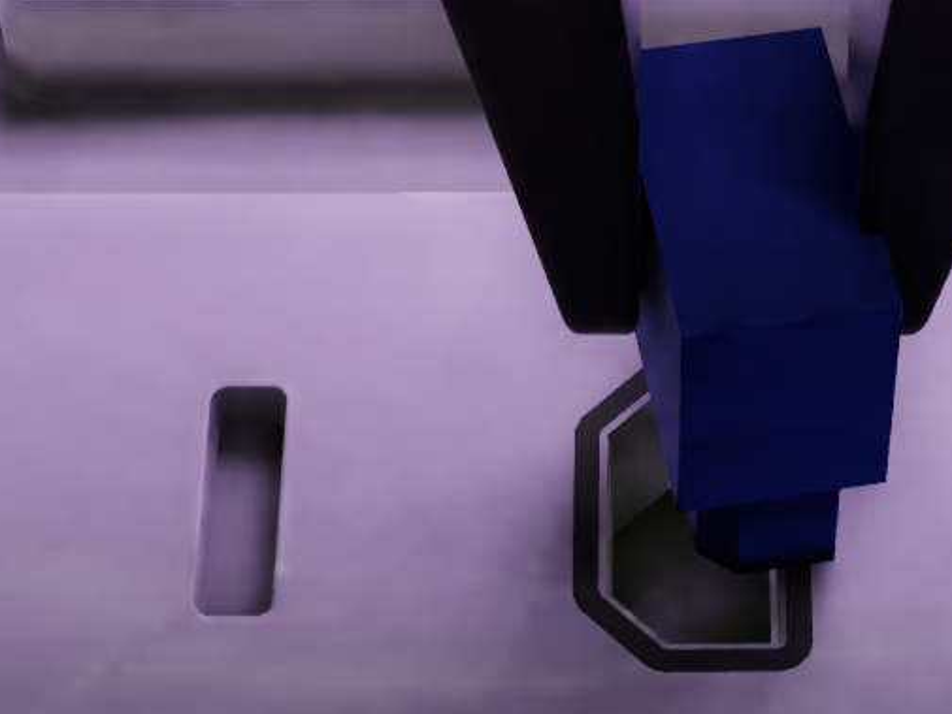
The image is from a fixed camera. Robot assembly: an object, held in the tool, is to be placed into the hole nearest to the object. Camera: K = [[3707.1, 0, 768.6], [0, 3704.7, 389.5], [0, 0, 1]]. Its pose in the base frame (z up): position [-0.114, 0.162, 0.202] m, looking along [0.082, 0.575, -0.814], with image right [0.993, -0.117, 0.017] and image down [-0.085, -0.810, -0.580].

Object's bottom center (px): (741, 460)
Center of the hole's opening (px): (691, 508)
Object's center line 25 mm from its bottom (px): (753, 188)
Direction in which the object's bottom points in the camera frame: [-0.03, 0.62, 0.78]
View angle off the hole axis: 34 degrees

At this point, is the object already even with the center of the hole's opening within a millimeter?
Yes
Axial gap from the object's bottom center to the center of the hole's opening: 0.7 mm
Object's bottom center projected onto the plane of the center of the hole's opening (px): (740, 467)

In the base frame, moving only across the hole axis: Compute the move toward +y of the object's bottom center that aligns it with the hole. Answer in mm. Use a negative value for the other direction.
-2.7

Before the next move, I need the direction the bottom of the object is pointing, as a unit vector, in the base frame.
[-0.02, -0.05, -1.00]

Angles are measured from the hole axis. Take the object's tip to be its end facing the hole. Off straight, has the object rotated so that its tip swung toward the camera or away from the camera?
Toward the camera

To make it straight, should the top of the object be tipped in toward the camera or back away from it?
It should be tipped 3 degrees in toward the camera.

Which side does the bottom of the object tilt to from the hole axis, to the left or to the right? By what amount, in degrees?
Left, 1 degree

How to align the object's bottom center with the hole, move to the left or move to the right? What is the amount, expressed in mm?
Left, 3.0 mm

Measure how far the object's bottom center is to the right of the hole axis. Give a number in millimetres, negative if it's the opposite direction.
3.0

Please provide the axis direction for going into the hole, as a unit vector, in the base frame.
[0.00, 0.00, -1.00]

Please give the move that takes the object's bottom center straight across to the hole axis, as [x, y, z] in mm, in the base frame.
[-3.3, -2.7, 0.0]

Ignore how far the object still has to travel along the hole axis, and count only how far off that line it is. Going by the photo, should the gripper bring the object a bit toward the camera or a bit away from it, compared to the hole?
A bit toward the camera, 3.0 mm.
